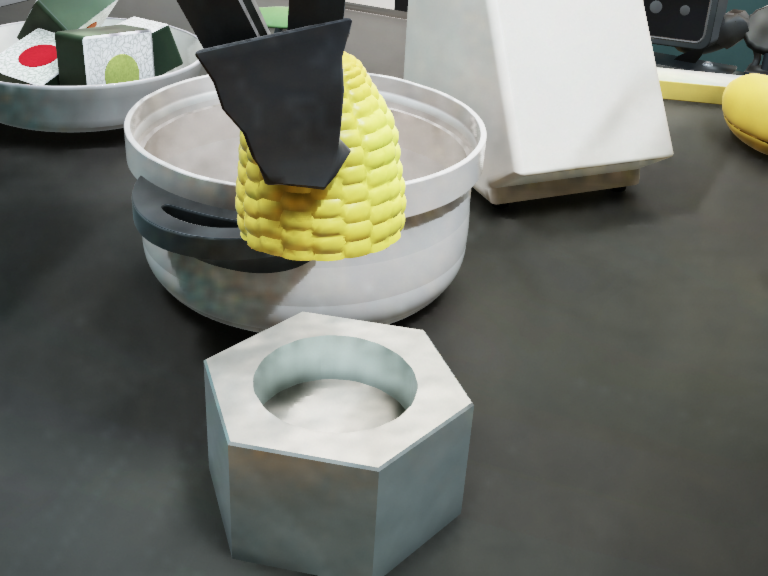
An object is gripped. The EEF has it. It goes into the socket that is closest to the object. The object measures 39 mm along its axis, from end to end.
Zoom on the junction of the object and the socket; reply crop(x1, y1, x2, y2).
crop(210, 140, 560, 490)
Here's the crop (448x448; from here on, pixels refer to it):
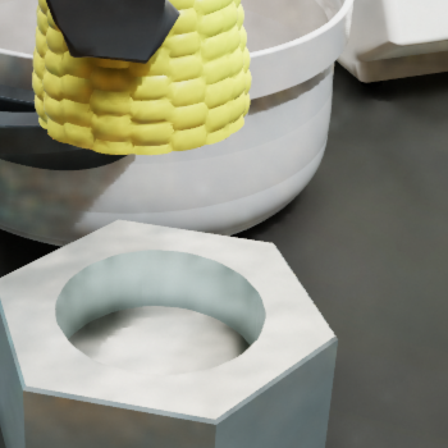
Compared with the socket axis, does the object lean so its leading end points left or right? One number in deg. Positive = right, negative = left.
3
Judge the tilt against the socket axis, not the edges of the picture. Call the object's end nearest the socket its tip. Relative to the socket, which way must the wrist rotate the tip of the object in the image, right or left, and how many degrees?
Left, 3 degrees
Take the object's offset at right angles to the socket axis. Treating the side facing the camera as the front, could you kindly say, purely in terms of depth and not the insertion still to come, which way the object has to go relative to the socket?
Toward the front
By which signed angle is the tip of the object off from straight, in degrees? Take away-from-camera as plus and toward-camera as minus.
-5°
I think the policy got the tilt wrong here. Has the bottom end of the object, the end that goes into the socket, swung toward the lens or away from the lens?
toward
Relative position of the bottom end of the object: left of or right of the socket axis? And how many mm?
4 mm left
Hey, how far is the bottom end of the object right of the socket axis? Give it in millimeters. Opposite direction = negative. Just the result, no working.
-4
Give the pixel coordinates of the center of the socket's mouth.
(161, 307)
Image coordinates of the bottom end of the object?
(144, 114)
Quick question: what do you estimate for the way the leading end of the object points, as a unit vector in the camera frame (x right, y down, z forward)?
[0.00, 0.91, 0.42]
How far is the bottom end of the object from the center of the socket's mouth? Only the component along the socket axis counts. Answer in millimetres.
36 mm
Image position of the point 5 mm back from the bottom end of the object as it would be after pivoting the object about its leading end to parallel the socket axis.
(145, 87)
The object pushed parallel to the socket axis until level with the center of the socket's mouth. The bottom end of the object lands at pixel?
(140, 288)
